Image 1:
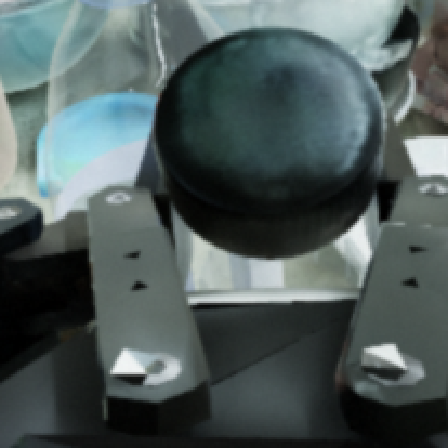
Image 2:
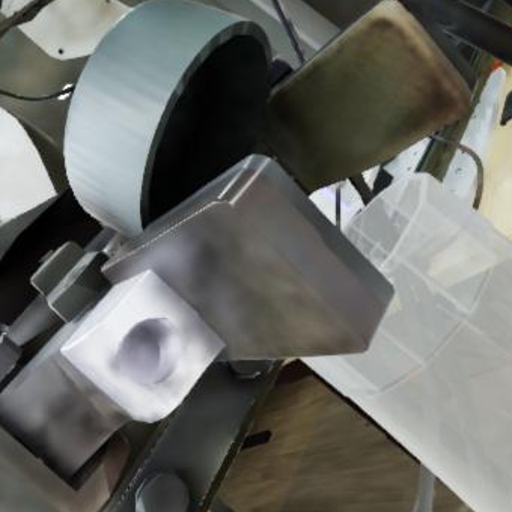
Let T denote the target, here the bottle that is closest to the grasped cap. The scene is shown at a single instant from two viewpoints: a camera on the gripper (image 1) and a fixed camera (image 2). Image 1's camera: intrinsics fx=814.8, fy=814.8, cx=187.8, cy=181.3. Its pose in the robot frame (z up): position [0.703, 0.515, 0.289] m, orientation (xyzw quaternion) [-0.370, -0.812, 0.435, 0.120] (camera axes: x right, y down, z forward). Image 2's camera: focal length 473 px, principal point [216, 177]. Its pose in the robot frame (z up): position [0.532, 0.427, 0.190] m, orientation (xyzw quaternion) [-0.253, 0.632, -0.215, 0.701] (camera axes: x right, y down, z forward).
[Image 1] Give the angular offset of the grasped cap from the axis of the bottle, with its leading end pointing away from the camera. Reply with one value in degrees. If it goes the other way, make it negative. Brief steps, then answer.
If it were straight, the grasped cap would be seen about 54° from end-on
It's seen about 33° from end-on
Its back end leans 54 - 33 = 21° towards the camera, so its leading end points away from the camera
Final answer: 21
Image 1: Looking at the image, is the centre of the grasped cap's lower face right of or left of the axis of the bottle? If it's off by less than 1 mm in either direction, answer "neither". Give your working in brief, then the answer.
Leading end at [270, 161], bottle at [283, 271]
Gap along the axis ≈ 28.3 mm
Pushed straight on, it lands at [279, 270]
Its miss has a component of 3.4 px left
Scale that way ≈ 4.81 px/mm
Offset = 3.4 / 4.81 = 0.7 mm
Final answer: neither
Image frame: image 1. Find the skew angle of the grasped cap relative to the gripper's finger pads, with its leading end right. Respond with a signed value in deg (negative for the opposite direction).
0
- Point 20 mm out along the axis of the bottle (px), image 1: [277, 196]
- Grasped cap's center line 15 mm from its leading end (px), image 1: [266, 114]
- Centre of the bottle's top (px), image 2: [349, 255]
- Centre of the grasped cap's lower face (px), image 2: [217, 144]
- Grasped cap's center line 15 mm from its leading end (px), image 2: [146, 114]
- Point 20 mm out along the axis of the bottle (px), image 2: [253, 178]
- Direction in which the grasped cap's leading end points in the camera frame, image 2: [0.85, 0.39, -0.36]
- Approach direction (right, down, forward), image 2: [0.78, 0.63, -0.07]
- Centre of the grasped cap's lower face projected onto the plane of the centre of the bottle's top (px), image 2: [351, 252]
